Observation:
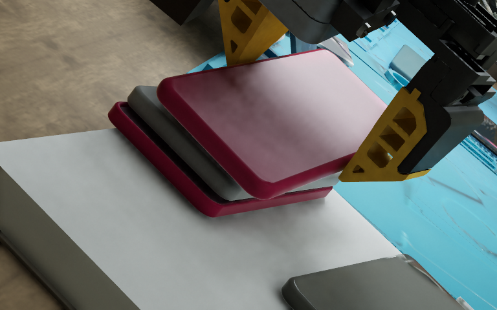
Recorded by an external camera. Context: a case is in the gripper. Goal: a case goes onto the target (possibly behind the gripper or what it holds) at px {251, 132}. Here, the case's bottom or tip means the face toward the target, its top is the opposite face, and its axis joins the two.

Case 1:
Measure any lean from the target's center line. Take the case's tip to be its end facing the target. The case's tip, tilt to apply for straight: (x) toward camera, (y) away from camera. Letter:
x
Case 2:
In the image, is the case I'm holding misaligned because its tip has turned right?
Yes
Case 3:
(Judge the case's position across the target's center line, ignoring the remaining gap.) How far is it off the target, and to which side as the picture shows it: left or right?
11.3 mm to the right
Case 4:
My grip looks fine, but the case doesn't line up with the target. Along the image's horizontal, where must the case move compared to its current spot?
To the left of it.
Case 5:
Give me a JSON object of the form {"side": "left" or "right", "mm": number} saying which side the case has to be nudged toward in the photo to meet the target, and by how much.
{"side": "left", "mm": 11.3}
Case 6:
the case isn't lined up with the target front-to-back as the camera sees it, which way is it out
forward, toward the camera
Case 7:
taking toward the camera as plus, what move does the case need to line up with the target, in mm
-8.8 mm
